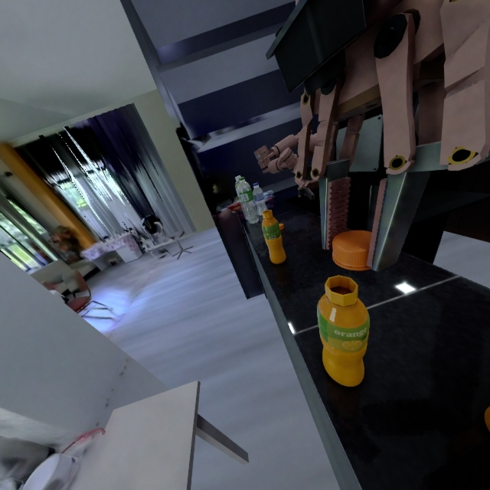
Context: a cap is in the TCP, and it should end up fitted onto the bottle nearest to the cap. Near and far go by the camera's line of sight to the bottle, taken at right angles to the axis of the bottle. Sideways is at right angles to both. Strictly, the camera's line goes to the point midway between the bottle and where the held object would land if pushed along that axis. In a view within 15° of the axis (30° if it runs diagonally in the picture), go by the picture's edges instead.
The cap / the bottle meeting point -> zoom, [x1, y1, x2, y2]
[300, 210, 420, 330]
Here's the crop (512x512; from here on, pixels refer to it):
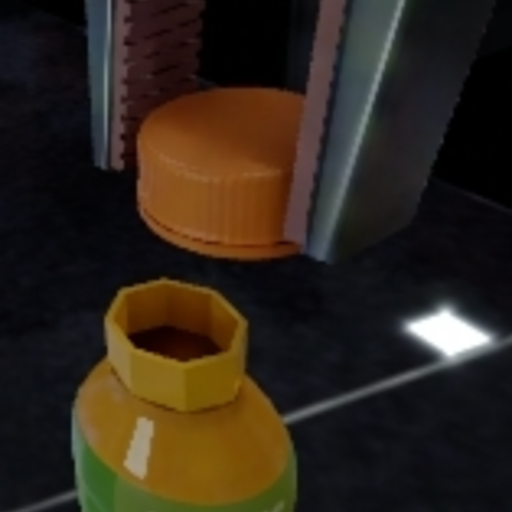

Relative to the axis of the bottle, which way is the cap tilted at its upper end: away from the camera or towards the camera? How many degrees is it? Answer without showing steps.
3° towards
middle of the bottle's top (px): [173, 320]
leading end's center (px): [234, 201]
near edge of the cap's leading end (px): [237, 259]
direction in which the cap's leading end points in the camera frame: [0.35, 0.82, 0.46]
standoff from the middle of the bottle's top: 32.1 mm
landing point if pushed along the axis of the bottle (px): [229, 322]
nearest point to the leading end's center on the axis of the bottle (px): [171, 203]
